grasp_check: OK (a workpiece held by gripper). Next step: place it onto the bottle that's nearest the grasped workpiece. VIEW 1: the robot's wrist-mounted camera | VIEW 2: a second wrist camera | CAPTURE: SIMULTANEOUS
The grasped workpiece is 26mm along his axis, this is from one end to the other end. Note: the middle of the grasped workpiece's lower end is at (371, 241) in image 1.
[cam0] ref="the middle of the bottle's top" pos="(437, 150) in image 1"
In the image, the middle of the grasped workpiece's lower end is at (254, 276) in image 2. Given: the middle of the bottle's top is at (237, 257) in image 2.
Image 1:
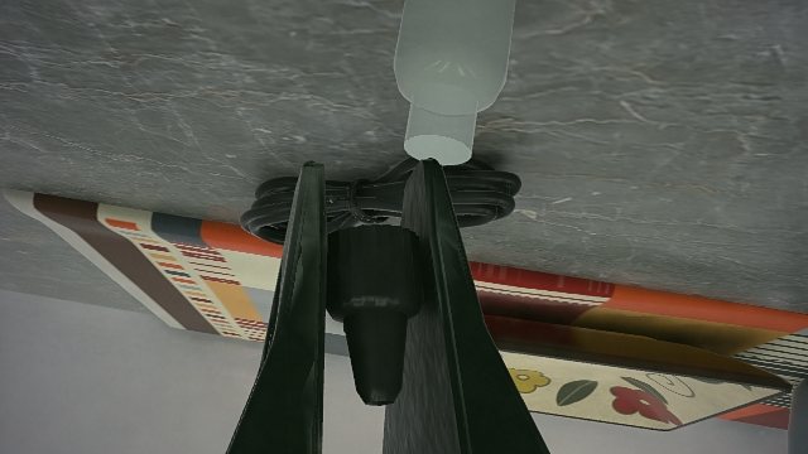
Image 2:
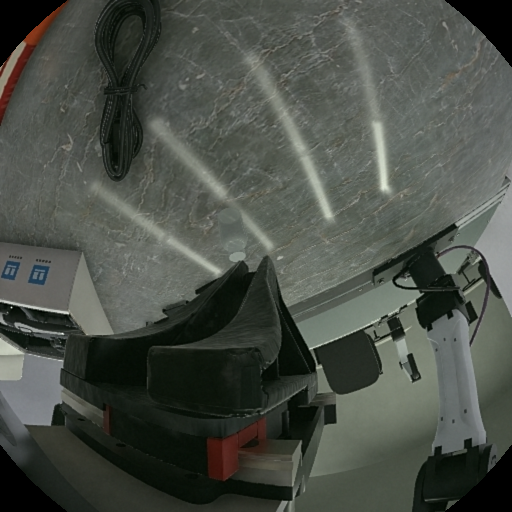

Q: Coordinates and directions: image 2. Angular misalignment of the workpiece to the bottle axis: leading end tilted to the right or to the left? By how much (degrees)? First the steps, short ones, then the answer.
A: Leading end at (254, 276)
10 mm back along its center line: (255, 290)
If it were straight, that would be at (258, 289)
The difference has a component of 2.7 px to the left
At about 1.58 px/mm, that's 2.7 / 1.58 = 1.7 mm
Its rear end leans asin(1.7 / 10) = 10° that way, so its leading end points to the right
Answer: right, 10°
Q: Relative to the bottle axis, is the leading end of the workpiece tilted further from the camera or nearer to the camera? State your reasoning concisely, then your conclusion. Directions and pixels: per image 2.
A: Leading end at (254, 276)
10 mm back along its center line: (255, 290)
If it were straight, that would be at (258, 289)
The difference has a component of 0.9 px further from the camera
At about 0.71 px/mm, that's 0.9 / 0.71 = 1.3 mm
Its rear end leans asin(1.3 / 10) = 7° that way, so its leading end points nearer to the camera
Answer: nearer
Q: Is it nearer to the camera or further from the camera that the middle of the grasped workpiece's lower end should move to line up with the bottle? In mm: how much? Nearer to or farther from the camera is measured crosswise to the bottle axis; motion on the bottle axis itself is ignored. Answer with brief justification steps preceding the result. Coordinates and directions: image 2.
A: Image 2: leading end at (254, 276), bottle at (237, 257)
Image 1: leading end at (371, 241), bottle at (437, 150)
Let g be the gap along the axis, d the offset away from image 2's camera, and s the offset to the right in image 2
s ≈ 8.8 mm
In image 2 it looks 14.3 mm out along the axis: 0.81 g + 0.59 d - 0.02 s = 14.3
In image 1 it looks 15.7 mm out along the axis: 0.9 g - 0.37 d - 0.2 s = 15.7
Solving: g = 18.8 mm, d = -1.3 mm
Answer: further, 1.3 mm
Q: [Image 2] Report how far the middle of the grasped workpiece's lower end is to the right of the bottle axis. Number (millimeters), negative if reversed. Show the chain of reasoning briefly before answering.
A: Leading end at (254, 276), bottle at (237, 257)
Gap along the axis ≈ 18.9 mm
Pushed straight on, it lands at (249, 253)
Its miss has a component of 12.5 px to the right
Scale that way ≈ 1.43 px/mm
Offset = 12.5 / 1.43 = 8.7 mm
Answer: 8.7
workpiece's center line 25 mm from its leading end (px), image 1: (379, 399)
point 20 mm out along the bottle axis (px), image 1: (421, 261)
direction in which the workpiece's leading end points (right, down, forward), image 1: [-0.06, -0.93, 0.36]
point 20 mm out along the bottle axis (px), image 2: (242, 281)
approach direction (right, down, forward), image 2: [-0.21, -0.79, 0.58]
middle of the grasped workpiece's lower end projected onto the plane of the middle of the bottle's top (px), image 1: (390, 135)
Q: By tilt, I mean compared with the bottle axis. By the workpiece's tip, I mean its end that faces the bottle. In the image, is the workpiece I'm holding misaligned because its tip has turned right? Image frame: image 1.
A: No
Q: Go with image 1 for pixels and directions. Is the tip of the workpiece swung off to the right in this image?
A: No.
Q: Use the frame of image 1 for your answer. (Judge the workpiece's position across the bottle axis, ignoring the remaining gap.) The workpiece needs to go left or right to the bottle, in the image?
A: Right
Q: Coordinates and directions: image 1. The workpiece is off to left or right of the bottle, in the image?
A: Left
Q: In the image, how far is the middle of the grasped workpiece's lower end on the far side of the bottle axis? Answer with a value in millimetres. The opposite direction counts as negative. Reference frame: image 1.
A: -2.9
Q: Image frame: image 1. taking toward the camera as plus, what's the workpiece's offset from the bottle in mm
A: +2.9 mm
